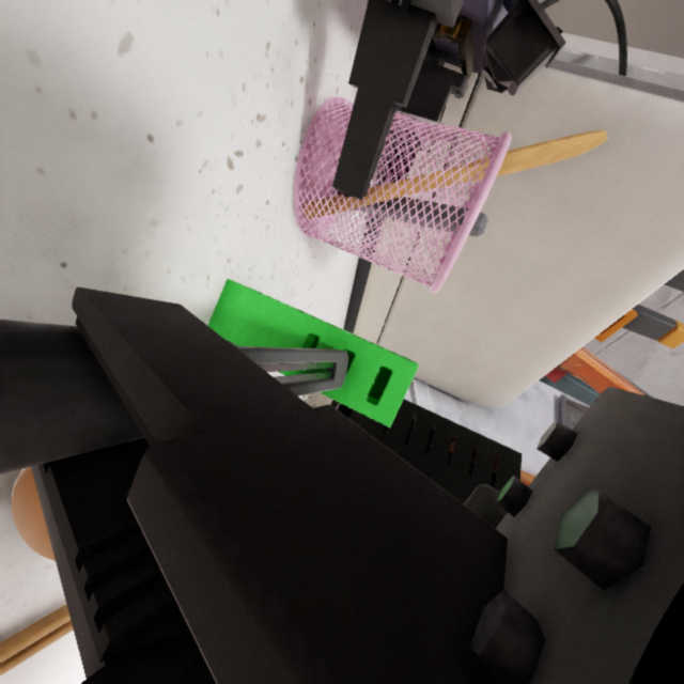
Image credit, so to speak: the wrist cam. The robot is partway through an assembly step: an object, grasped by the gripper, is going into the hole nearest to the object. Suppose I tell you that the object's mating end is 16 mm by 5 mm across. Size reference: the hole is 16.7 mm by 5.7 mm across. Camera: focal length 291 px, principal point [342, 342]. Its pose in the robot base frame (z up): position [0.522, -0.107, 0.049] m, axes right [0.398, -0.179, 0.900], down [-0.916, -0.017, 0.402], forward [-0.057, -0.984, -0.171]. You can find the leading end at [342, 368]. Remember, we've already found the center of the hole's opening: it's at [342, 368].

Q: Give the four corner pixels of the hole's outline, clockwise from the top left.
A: [344, 348], [356, 353], [340, 388], [328, 382]

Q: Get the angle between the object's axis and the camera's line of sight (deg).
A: 30°

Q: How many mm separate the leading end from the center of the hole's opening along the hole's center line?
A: Unclear from nearly end-on: roughly 0 to 6 mm. A look from the side would settle it.

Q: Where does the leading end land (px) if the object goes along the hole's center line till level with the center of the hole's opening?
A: [342, 368]

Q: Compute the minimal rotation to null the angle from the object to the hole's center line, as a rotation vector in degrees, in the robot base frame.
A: [19, 0, -7]

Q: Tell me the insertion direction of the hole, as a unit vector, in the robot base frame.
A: [0.00, -1.00, 0.00]

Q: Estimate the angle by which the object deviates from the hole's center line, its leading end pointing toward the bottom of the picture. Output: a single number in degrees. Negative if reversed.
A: 1

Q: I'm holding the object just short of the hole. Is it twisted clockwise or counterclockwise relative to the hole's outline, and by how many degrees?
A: Counterclockwise, 14 degrees.

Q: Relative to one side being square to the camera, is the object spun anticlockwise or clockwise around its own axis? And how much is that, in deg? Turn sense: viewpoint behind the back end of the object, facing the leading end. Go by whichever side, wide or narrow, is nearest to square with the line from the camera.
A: Clockwise, 16°

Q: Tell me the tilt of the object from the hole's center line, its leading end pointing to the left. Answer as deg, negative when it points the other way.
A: -20
